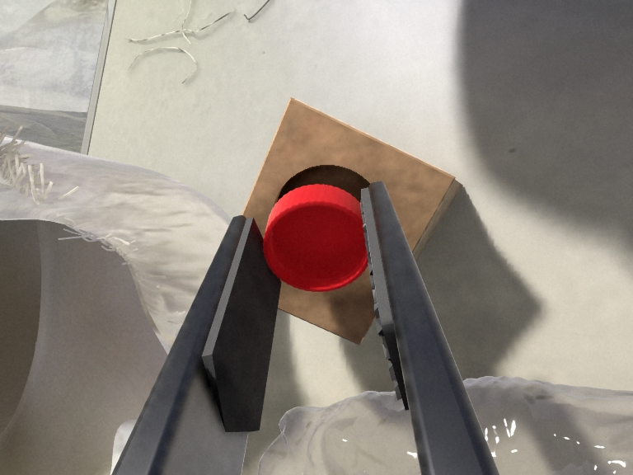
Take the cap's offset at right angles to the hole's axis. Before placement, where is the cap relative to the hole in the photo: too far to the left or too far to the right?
It's too far to the left.

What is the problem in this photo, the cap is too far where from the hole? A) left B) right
A

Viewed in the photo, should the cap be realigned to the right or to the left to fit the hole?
Right

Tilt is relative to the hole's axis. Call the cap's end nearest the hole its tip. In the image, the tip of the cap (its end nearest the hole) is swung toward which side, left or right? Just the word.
left

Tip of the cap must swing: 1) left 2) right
2

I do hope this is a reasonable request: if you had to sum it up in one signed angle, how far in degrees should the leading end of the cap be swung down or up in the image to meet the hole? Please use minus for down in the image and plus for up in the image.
-15.9°

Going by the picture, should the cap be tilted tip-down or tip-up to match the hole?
tip-down

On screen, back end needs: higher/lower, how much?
Higher, 15.9°
